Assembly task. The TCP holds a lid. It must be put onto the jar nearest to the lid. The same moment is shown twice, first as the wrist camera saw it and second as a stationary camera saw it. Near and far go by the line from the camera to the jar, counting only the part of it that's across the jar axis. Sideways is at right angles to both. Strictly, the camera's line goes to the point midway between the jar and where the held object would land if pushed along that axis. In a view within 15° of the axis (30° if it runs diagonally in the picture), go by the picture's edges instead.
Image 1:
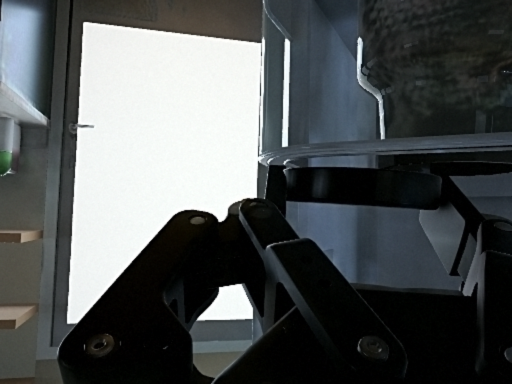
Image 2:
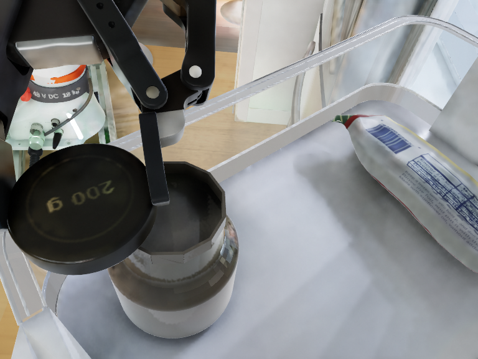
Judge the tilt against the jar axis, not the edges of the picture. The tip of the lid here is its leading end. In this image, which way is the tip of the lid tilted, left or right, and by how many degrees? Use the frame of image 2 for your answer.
Right, 2 degrees

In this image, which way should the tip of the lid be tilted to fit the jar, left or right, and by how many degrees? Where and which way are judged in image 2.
Left, 2 degrees

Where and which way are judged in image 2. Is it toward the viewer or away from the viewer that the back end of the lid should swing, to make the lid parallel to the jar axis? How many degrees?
Away, 1°

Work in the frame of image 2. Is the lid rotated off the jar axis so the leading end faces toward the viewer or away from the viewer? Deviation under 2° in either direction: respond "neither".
neither
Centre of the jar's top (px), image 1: (448, 170)
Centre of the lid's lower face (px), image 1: (358, 174)
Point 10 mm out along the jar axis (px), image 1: (448, 196)
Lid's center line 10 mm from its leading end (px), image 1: (356, 200)
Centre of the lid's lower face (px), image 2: (88, 210)
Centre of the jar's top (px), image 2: (169, 203)
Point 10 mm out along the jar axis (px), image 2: (168, 190)
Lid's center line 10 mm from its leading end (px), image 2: (82, 198)
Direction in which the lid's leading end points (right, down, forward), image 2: [-0.06, 0.58, 0.81]
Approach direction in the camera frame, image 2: [-0.08, 0.61, 0.79]
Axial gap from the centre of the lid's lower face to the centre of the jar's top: 0.27 cm
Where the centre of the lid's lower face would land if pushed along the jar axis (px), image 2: (90, 214)
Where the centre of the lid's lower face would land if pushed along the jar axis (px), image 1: (358, 167)
